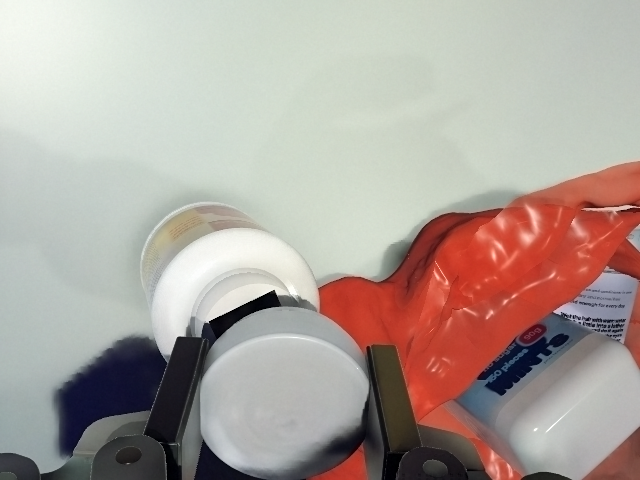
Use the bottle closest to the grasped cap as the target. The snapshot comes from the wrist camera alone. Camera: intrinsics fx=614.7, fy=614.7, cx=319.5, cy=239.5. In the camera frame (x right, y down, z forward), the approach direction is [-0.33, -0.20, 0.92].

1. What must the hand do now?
Tilt the grasped cap's back end 16° right and 10° toward the top of the picture, pivoting on its leading end. Shift the grasped cap 2.4 mm toward the bottom of the picture. Then guide it straight on.
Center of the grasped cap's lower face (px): [285, 372]
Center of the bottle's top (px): [255, 335]
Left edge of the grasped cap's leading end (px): [211, 369]
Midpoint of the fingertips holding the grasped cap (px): [286, 373]
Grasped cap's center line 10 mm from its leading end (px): [285, 397]
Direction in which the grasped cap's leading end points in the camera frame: [-0.04, -0.38, 0.92]
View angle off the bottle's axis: 24°
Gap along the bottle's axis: 32.6 mm
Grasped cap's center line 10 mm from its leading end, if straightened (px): [297, 389]
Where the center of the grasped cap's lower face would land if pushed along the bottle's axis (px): [254, 328]
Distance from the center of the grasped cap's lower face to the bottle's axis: 2.4 mm
